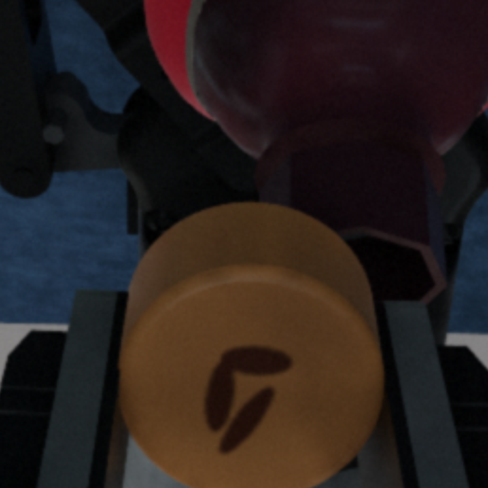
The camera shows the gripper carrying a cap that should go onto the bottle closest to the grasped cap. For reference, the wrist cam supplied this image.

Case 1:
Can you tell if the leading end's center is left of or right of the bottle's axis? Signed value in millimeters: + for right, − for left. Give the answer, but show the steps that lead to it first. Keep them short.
Leading end at [249, 314], bottle at [352, 280]
Gap along the axis ≈ 10.6 mm
Pushed straight on, it lands at [251, 242]
Its miss has a component of 100.6 px left
Scale that way ≈ 7.69 px/mm
Offset = 100.6 / 7.69 = 13.1 mm
Answer: -13.1
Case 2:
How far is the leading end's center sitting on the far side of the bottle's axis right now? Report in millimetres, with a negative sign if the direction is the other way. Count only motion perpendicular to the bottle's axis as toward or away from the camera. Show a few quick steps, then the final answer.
Leading end at [249, 314], bottle at [352, 280]
Gap along the axis ≈ 10.6 mm
Pushed straight on, it lands at [251, 242]
Its miss has a component of 37.9 px toward the camera
Scale that way ≈ 4.29 px/mm
Offset = 37.9 / 4.29 = 8.8 mm
Answer: -8.8
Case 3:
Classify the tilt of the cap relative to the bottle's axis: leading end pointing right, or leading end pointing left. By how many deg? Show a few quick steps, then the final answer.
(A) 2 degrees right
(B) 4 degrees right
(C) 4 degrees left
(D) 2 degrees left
Leading end at [249, 314]
10 mm back along its center line: [250, 355]
If it were straight, that would be at [247, 387]
The difference has a component of 3.7 px right
At about 8.54 px/mm, that's 3.7 / 8.54 = 0.4 mm
Its rear end leans asin(0.4 / 10) = 2° that way, so its leading end points left
Answer: D
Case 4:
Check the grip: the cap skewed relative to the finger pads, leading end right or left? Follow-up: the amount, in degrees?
right, 1 degree
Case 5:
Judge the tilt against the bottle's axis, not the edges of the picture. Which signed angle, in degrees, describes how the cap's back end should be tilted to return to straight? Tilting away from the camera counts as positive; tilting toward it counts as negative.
+30°
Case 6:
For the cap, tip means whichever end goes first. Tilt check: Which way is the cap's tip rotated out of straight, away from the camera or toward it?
The tip is rotated 30° away from the camera.
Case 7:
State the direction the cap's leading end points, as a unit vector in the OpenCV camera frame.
[0.01, -0.32, 0.95]
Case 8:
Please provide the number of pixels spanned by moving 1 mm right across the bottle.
7.6
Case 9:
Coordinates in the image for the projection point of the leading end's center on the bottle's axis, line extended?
[354, 351]
